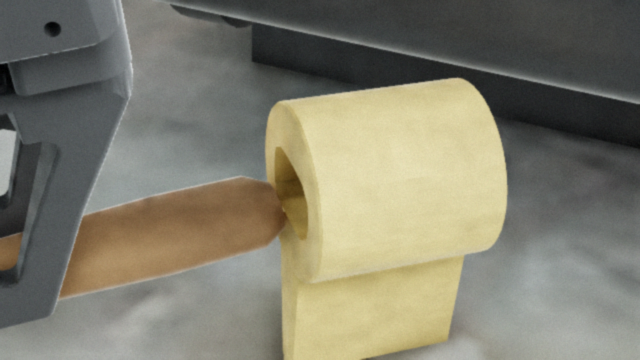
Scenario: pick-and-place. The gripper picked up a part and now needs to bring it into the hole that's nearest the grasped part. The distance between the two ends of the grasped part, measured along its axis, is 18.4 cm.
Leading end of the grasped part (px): (276, 204)
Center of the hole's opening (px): (290, 192)
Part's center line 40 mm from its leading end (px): (116, 245)
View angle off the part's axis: 80°
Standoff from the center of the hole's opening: 0.8 mm
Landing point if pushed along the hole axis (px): (279, 204)

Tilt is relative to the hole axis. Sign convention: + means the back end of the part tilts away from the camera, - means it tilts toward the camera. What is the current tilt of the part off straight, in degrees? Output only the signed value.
+3

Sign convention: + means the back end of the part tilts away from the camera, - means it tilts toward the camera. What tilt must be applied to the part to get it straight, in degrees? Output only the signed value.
-3

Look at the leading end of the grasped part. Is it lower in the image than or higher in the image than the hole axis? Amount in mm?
Lower, 2.3 mm

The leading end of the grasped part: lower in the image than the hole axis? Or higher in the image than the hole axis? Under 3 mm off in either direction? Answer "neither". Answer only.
neither

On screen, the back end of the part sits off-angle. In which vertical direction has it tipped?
Down

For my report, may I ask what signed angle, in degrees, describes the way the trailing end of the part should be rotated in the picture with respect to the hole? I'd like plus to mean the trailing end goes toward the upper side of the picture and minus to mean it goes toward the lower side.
+5°

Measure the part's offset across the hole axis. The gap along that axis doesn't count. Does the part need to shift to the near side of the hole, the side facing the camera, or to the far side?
near

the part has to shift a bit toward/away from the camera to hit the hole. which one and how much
toward, 12.0 mm
